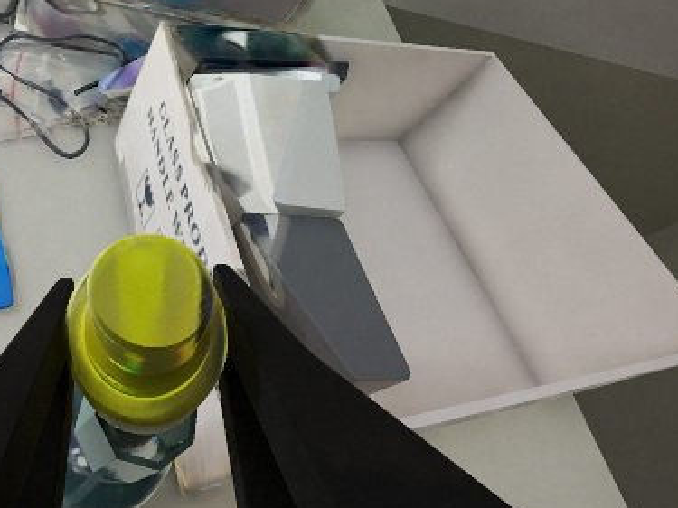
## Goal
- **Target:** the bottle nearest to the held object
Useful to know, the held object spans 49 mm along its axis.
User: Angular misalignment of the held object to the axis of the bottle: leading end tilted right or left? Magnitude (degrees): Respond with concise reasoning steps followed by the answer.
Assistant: Leading end at [143, 352]
30 mm back along its center line: [147, 321]
If it were straight, that would be at [194, 300]
The difference has a component of 45.8 px left
At about 5.83 px/mm, that's 45.8 / 5.83 = 7.9 mm
Its back end leans asin(7.9 / 30) = 15° that way, so its leading end points right
So: right, 15°
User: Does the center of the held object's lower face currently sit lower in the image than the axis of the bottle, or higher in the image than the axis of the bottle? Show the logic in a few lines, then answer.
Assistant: Leading end at [143, 352], bottle at [149, 404]
Gap along the axis ≈ 10.8 mm
Pushed straight on, it lands at [129, 366]
Its miss has a component of 37.1 px up in the image
Scale that way ≈ 5.09 px/mm
Offset = 37.1 / 5.09 = 7.3 mm
So: higher
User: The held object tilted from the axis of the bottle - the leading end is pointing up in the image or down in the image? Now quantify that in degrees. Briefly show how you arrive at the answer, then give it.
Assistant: Leading end at [143, 352]
30 mm back along its center line: [147, 321]
If it were straight, that would be at [194, 300]
The difference has a component of 22.6 px down in the image
At about 6.22 px/mm, that's 22.6 / 6.22 = 3.6 mm
Its back end leans asin(3.6 / 30) = 7° that way, so its leading end points up in the image
So: up, 7°
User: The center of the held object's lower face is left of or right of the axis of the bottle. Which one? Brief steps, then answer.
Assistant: Leading end at [143, 352], bottle at [149, 404]
Gap along the axis ≈ 10.8 mm
Pushed straight on, it lands at [129, 366]
Its miss has a component of 20.6 px left
Scale that way ≈ 4.42 px/mm
Offset = 20.6 / 4.42 = 4.7 mm
So: left
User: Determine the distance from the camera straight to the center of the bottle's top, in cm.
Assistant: 13.2 cm
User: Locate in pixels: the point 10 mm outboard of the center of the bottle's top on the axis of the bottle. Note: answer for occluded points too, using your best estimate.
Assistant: [163, 394]
